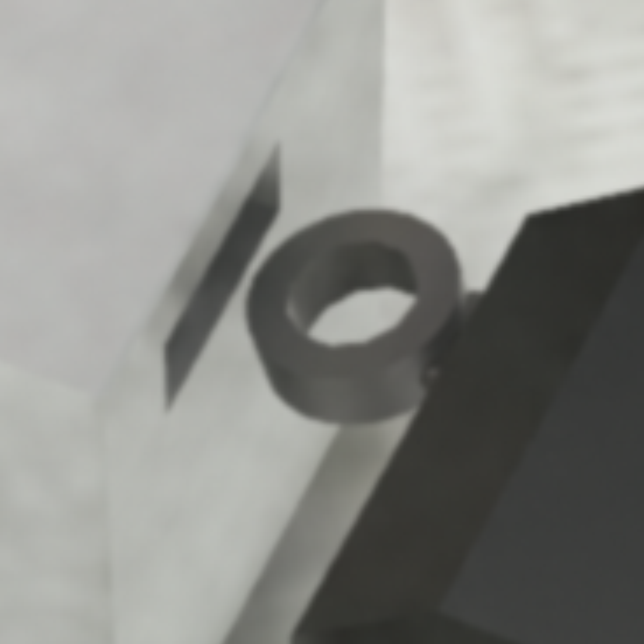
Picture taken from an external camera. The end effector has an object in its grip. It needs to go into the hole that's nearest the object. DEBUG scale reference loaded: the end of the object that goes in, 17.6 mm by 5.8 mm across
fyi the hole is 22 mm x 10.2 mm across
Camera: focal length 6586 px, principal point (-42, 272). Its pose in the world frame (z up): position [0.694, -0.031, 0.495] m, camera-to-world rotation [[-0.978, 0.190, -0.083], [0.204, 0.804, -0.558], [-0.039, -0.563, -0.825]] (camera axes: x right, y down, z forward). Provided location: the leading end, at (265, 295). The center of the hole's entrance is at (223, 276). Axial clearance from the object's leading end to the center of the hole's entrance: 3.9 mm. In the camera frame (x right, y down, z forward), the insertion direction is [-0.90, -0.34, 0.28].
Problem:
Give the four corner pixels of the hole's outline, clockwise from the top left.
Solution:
(280, 138), (280, 209), (166, 414), (164, 344)
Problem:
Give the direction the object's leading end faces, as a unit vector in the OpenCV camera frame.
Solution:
[-0.84, -0.18, 0.50]
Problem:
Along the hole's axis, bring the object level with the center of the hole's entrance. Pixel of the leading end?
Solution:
(221, 278)
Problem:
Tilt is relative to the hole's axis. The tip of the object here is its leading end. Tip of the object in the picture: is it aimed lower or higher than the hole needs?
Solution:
lower
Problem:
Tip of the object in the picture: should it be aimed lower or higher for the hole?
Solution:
higher
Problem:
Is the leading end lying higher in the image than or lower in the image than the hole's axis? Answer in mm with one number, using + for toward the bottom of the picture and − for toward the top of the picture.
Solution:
0
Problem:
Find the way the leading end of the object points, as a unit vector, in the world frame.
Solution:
[0.75, -0.60, -0.28]
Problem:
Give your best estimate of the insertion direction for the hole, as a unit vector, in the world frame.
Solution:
[0.79, -0.61, 0.00]
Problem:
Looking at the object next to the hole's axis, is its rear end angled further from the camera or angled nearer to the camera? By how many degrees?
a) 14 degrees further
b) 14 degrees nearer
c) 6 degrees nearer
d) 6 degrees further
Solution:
b
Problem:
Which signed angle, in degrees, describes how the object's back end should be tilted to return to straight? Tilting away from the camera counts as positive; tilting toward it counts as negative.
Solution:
+14°
